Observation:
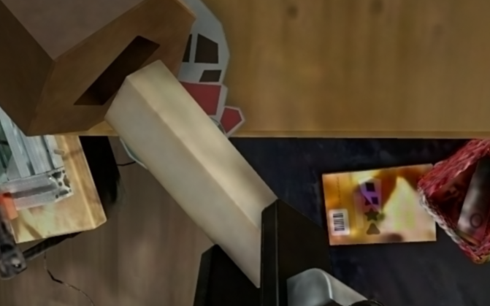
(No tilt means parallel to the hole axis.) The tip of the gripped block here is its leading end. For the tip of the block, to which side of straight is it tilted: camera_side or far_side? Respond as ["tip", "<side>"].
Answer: ["tip", "camera_side"]
